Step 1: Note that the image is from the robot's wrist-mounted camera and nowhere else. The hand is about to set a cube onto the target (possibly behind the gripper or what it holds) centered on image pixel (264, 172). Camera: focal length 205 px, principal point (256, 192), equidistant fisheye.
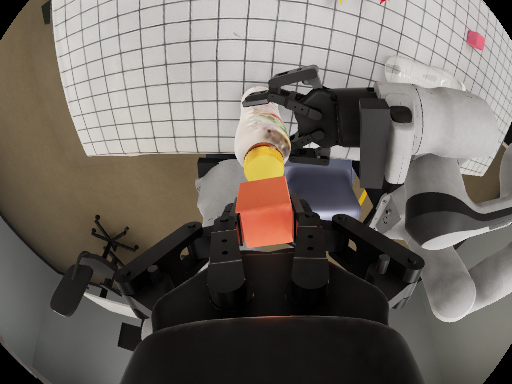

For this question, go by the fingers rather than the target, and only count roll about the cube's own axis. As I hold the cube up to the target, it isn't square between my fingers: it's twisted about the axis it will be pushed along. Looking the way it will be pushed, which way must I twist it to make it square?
Clockwise
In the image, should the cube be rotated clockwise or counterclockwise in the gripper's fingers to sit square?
clockwise
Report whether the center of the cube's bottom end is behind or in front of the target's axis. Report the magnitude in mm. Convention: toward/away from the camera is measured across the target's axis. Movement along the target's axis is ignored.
4 mm in front
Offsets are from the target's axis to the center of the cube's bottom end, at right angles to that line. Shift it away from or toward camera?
Away
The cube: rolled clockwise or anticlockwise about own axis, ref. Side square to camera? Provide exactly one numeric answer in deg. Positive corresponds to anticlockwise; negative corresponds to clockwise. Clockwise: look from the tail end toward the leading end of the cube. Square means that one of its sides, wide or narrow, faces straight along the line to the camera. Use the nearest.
+7.7
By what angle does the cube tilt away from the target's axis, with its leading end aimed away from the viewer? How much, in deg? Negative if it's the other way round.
+8.9
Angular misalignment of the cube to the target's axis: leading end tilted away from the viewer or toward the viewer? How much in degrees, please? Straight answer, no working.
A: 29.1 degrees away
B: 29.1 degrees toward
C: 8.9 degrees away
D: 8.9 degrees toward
C
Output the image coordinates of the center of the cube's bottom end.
(265, 197)
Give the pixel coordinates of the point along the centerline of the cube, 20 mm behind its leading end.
(266, 213)
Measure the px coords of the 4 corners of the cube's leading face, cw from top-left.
(239, 182), (285, 174), (290, 211), (249, 217)
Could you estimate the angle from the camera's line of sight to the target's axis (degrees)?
37.7
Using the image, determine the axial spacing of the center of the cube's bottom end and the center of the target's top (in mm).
37
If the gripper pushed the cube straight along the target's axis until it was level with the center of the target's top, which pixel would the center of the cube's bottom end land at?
(264, 169)
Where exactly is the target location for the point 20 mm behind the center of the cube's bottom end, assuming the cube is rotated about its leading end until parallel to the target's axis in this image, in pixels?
(267, 216)
